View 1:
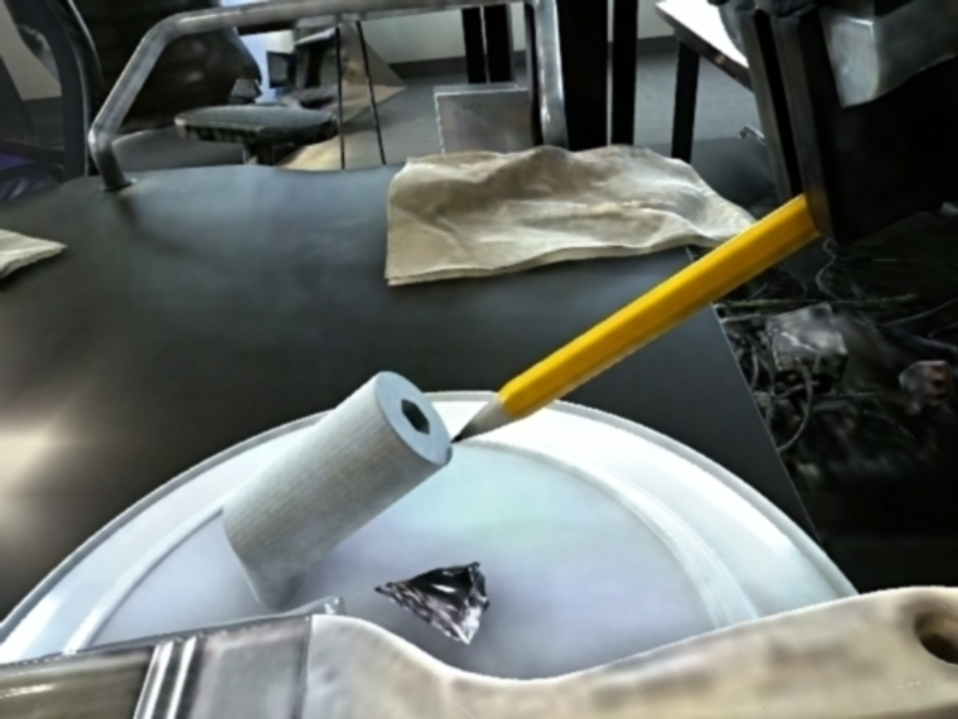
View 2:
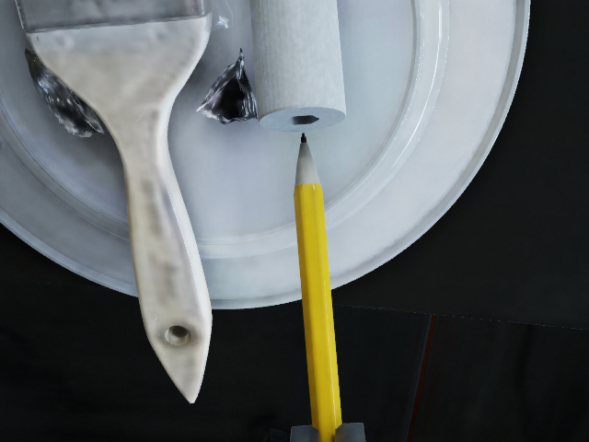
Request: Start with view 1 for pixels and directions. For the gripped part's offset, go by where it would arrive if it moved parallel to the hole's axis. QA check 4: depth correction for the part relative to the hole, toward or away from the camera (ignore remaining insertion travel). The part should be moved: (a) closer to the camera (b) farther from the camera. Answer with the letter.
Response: a

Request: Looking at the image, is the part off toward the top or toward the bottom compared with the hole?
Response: It's off toward the bottom of the image.

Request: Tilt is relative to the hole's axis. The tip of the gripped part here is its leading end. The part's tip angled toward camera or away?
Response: toward

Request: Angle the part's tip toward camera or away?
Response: away

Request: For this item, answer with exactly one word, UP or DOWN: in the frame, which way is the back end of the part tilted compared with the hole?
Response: DOWN

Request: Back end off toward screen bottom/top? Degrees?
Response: Toward screen bottom, 4.3°
